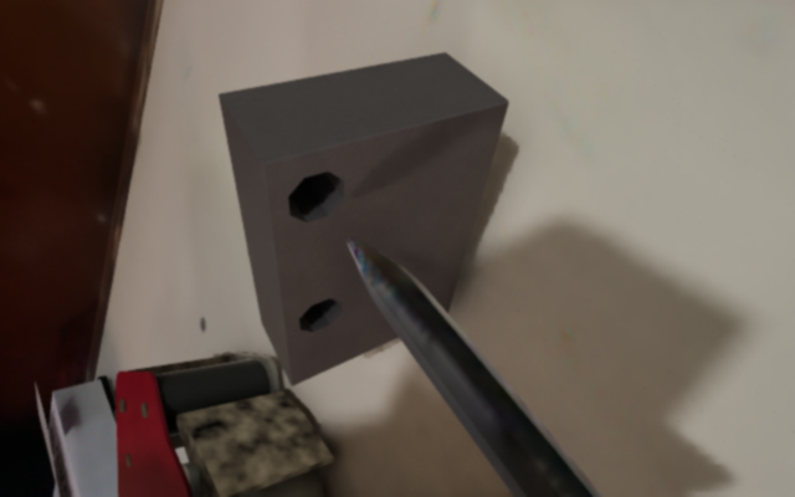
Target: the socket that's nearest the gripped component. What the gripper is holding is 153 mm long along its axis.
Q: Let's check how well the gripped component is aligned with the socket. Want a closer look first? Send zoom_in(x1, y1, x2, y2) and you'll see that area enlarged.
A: zoom_in(210, 140, 450, 380)
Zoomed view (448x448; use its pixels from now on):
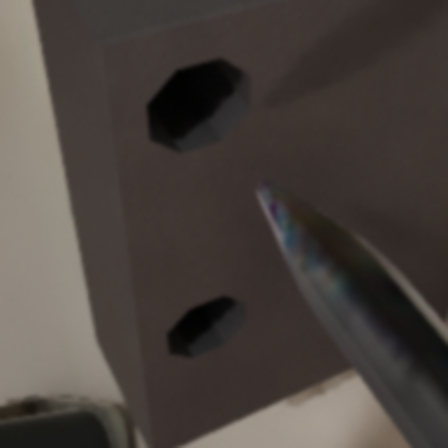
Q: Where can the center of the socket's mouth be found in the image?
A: (200, 107)
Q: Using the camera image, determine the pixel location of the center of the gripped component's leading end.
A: (262, 185)
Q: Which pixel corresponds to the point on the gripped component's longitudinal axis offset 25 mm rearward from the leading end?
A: (409, 354)
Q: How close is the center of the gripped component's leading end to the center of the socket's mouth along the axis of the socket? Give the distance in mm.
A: 9.6 mm
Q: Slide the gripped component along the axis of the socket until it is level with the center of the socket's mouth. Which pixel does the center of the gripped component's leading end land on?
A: (219, 124)
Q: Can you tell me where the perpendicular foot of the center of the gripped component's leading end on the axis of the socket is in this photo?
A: (243, 169)
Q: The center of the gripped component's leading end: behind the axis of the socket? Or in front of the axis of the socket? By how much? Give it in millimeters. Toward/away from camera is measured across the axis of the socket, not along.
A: behind, 3.6 mm
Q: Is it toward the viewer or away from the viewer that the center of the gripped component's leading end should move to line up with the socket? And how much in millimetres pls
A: toward, 3.6 mm
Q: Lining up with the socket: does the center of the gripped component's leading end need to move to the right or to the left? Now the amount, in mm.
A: left, 0.6 mm
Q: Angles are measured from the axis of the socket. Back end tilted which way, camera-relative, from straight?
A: Toward the camera.
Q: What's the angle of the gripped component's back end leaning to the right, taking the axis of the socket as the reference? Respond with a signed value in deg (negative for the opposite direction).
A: 4
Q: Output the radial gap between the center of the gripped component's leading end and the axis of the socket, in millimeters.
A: 3.7 mm
